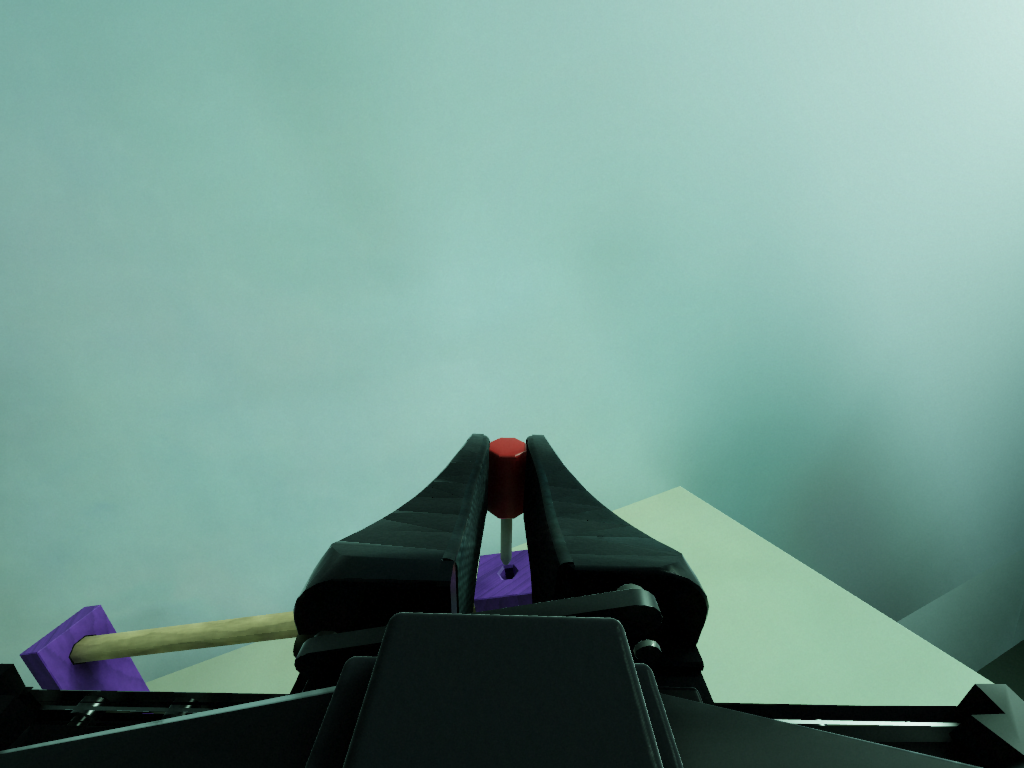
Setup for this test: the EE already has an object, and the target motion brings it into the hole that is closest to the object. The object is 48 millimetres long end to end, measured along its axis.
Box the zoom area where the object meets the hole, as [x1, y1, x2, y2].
[430, 480, 570, 620]
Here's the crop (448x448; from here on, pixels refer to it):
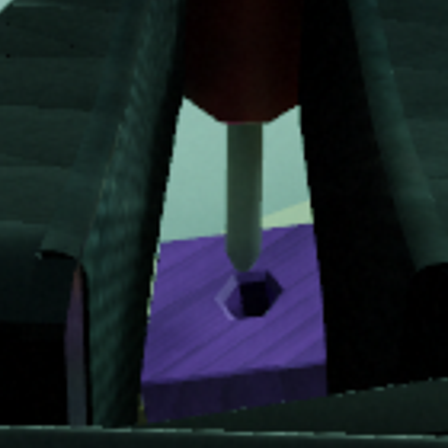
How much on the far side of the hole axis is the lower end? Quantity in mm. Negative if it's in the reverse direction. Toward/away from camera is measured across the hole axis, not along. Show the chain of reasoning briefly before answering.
Lower end at (243, 266), hole at (249, 294)
Gap along the axis ≈ 6.1 mm
Pushed straight in, it lands at (252, 310)
Its miss has a component of 16.1 px nearer to the camera
Scale that way ≈ 6.37 px/mm
Offset = 16.1 / 6.37 = 2.5 mm
Answer: -2.5
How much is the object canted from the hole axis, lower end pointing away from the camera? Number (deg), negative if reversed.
+6
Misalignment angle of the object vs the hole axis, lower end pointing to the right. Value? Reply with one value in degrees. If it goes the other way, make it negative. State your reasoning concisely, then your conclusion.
Lower end at (243, 266)
30 mm back along its center line: (246, 41)
If it were straight, that would be at (193, 34)
The difference has a component of 49.3 px to the right
At about 9.44 px/mm, that's 49.3 / 9.44 = 5.2 mm
Its top leans asin(5.2 / 30) = 10° that way, so its lower end points to the left
Answer: -10
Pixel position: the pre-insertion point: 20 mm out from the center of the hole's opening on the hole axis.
(217, 148)
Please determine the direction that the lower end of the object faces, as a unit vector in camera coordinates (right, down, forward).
[-0.02, 0.95, 0.32]
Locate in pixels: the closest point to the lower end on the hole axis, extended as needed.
(239, 251)
